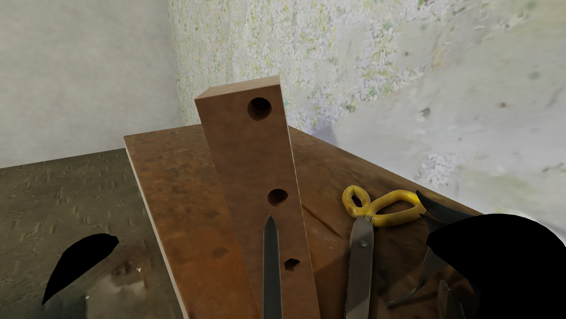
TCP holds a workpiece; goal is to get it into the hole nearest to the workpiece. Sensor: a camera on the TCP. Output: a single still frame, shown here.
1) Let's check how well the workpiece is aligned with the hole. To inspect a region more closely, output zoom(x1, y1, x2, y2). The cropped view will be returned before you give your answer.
zoom(230, 170, 330, 270)
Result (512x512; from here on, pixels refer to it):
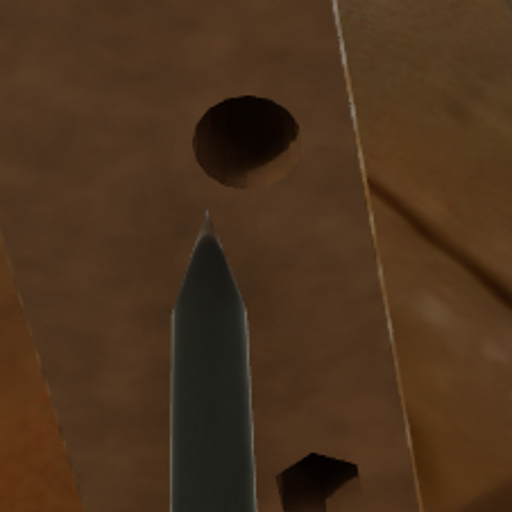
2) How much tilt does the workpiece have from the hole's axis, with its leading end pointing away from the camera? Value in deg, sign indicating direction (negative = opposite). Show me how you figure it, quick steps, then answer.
Leading end at (206, 209)
20 mm back along its center line: (212, 396)
If it were straight, that would be at (201, 367)
The difference has a component of 31.2 px farther from the camera
At about 10.55 px/mm, that's 31.2 / 10.55 = 3.0 mm
Its back end leans asin(3.0 / 20) = 9° that way, so its leading end points closer to the camera
=> -9
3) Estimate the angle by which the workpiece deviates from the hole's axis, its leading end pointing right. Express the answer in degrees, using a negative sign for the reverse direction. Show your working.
Leading end at (206, 209)
20 mm back along its center line: (212, 396)
If it were straight, that would be at (201, 367)
The difference has a component of 11.1 px right
At about 13.41 px/mm, that's 11.1 / 13.41 = 0.8 mm
Its back end leans asin(0.8 / 20) = 2° that way, so its leading end points left
=> -2
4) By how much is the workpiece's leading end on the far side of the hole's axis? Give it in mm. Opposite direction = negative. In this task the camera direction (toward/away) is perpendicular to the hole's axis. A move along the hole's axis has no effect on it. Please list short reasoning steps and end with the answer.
Leading end at (206, 209), hole at (247, 143)
Gap along the axis ≈ 12.9 mm
Pushed straight in, it lands at (209, 130)
Its miss has a component of 12.7 px closer to the camera
Scale that way ≈ 8.95 px/mm
Offset = 12.7 / 8.95 = 1.4 mm
=> -1.4
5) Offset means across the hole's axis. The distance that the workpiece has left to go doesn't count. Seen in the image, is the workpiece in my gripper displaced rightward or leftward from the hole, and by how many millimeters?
Leftward, 3.6 mm
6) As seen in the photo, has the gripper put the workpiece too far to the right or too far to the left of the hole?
It has put it too far to the left.
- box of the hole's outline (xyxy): [193, 96, 301, 188]
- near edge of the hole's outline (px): (248, 95)
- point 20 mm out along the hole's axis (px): (248, 273)
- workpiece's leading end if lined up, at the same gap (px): (248, 223)
